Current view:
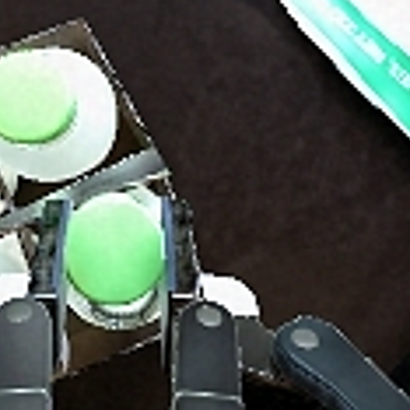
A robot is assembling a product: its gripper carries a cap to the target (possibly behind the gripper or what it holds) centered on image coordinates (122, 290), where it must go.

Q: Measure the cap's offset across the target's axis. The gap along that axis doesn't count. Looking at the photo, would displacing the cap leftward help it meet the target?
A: No

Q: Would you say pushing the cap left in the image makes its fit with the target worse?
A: Yes

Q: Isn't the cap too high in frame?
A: Yes
